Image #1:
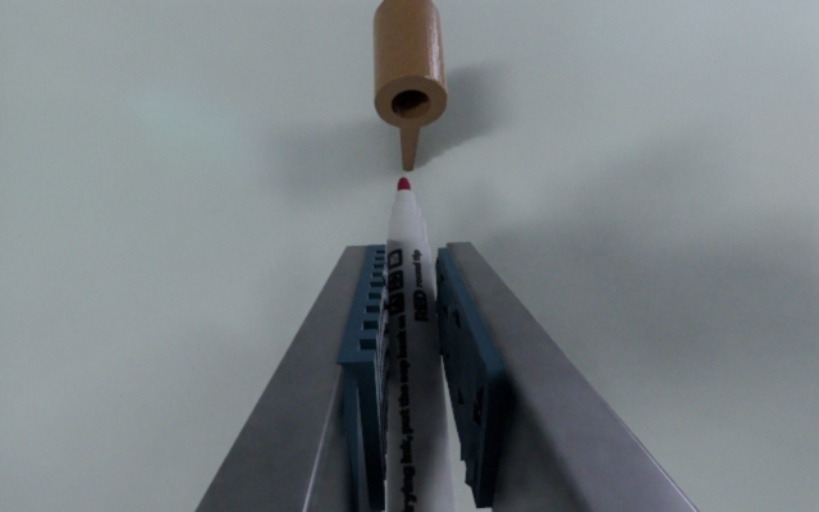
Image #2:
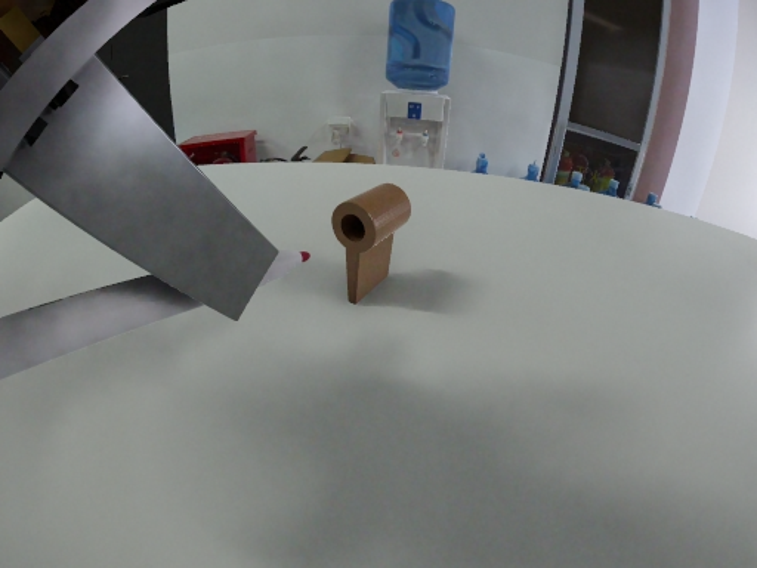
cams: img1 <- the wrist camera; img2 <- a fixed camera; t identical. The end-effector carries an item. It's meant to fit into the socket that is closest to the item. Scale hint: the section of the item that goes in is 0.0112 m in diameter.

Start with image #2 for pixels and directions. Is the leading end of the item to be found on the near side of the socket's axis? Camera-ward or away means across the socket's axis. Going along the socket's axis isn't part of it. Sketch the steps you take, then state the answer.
Image #2: leading end at [309, 255], socket at [352, 228]
Image #1: leading end at [403, 178], socket at [411, 105]
Let g be the gap along the axis, d the offset away from image #2's camera, and s the offset downward in image #2
s ≈ 0.1 mm
In image #2 it looks 20.0 mm out along the axis: 0.68 g + 0.73 d = 20.0
In image #1 it looks -3.6 mm across the axis (right is positive): -0.8 d + 0.6 s = -3.6
Solving: g = 24.5 mm, d = 4.6 mm
So: no

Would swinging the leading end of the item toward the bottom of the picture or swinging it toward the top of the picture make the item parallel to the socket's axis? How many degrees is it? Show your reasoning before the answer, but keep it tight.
Leading end at [309, 255]
50 mm back along its center line: [199, 284]
If it were straight, that would be at [206, 323]
The difference has a component of 34.4 px toward the top of the picture
At about 3.3 px/mm, that's 34.4 / 3.3 = 10.4 mm
Its back end leans asin(10.4 / 50) = 12° that way, so its leading end points toward the bottom of the picture
So: up, 12 degrees

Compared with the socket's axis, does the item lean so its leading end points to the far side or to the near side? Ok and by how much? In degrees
far side, 11 degrees

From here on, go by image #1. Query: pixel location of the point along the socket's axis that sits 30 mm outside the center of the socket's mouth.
[415, 189]

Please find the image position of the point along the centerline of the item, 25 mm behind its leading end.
[407, 245]

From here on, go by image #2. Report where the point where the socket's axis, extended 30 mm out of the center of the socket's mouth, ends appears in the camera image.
[305, 257]

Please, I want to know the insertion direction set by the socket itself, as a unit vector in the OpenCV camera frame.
[0.53, -0.47, 0.71]

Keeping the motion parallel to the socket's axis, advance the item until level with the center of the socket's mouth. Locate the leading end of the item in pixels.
[346, 232]

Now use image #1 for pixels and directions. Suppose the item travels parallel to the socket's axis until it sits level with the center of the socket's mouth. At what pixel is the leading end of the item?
[400, 111]
